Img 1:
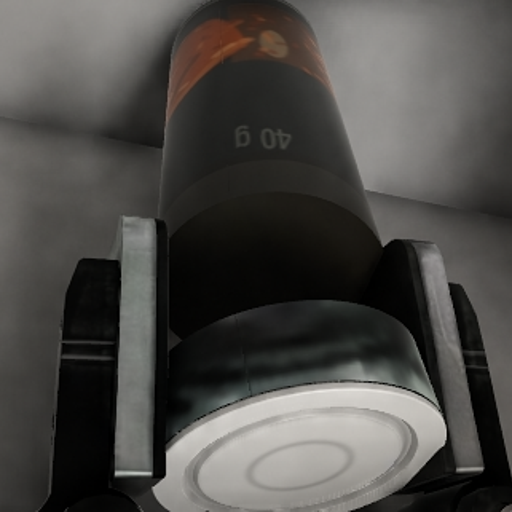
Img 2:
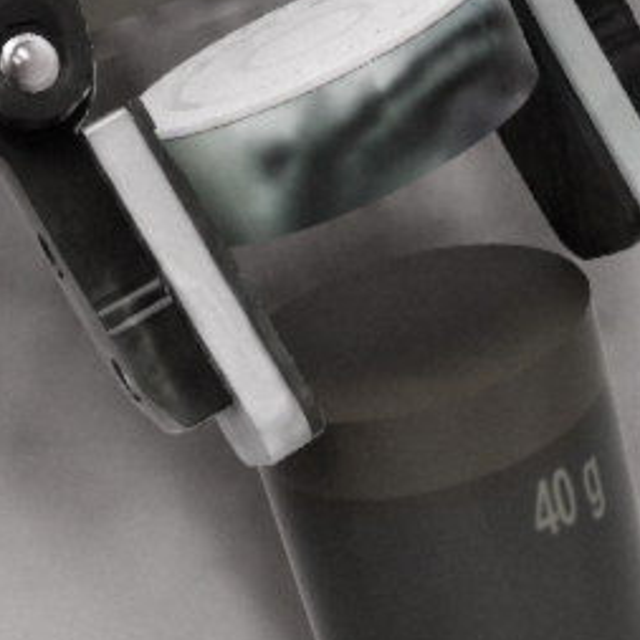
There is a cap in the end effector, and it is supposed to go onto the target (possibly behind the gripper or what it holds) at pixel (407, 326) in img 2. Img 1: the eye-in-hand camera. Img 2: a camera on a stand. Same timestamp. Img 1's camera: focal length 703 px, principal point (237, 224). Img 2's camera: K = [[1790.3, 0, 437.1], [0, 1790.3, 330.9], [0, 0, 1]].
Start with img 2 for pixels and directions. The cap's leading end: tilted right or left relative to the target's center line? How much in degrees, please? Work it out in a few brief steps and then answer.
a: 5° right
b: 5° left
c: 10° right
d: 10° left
Leading end at (357, 147)
10 mm back along its center line: (316, 61)
If it were straight, that would be at (332, 56)
The difference has a component of 16.5 px left
At about 9.9 px/mm, that's 16.5 / 9.9 = 1.7 mm
Its back end leans asin(1.7 / 10) = 10° that way, so its leading end points right
Answer: c
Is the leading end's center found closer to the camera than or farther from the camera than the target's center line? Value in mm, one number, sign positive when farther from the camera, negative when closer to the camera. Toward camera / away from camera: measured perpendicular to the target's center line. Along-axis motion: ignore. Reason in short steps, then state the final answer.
Img 2: leading end at (357, 147), target at (407, 326)
Img 1: leading end at (282, 384), target at (270, 287)
Let g be the gap along the axis, d the offset away from img 2's camera, and s the offset to the right in img 2
s ≈ -0.1 mm
In img 2 it looks 19.1 mm out along the axis: 0.91 g + 0.41 d = 19.1
In img 1 it looks 0.2 mm across the axis (right is positive): -0.64 d - 0.77 s = 0.2
Solving: g = 21.1 mm, d = -0.2 mm
Answer: -0.2
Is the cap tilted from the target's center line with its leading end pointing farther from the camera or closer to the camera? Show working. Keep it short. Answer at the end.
If it were straight, the cap would be seen about 72° from end-on
It's seen about 75° from end-on
Its back end leans 75 - 72 = 3° farther from the camera, so its leading end points closer to the camera
Answer: Closer
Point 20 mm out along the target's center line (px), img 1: (280, 379)
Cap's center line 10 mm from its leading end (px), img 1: (296, 448)
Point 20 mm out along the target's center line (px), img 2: (360, 156)
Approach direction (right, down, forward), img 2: [0.24, 0.88, 0.42]
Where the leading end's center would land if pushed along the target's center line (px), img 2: (407, 327)
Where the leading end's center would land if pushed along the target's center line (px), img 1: (272, 286)
